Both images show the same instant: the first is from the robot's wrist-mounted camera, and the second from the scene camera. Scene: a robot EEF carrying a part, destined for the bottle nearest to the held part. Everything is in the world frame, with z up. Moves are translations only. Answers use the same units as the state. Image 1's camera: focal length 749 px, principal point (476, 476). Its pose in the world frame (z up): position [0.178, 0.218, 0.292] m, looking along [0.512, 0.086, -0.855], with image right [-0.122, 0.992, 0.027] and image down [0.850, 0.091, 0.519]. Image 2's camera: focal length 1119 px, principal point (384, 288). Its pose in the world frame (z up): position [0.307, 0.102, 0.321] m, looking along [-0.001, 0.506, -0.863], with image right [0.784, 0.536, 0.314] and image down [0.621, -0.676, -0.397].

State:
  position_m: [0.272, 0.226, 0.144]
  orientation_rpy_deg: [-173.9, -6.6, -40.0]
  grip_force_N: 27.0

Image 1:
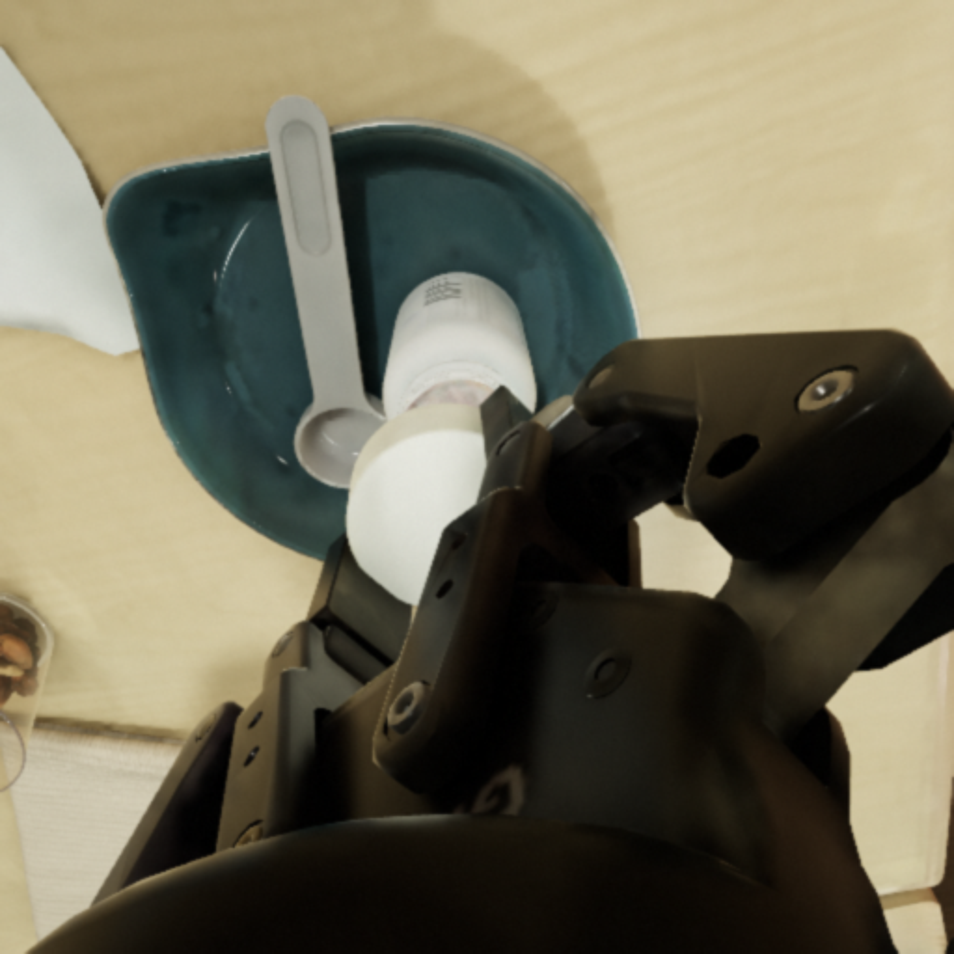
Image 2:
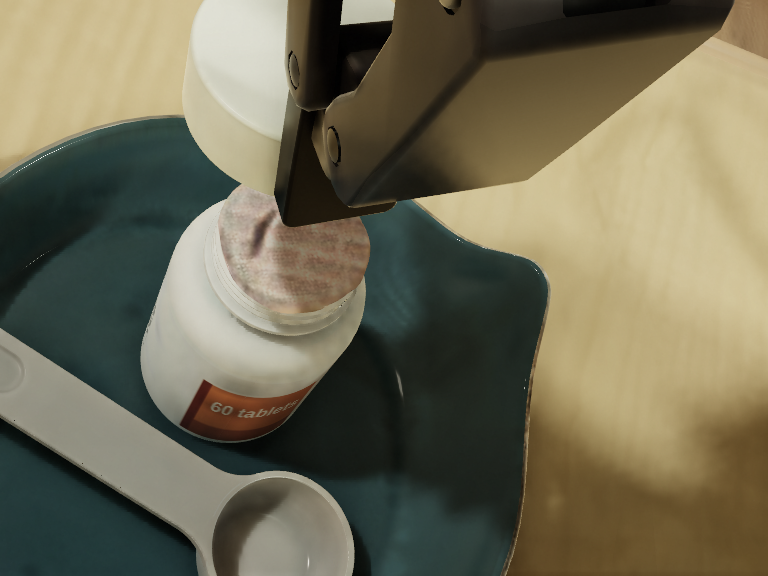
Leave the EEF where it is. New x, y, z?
[0.272, 0.226, 0.144]
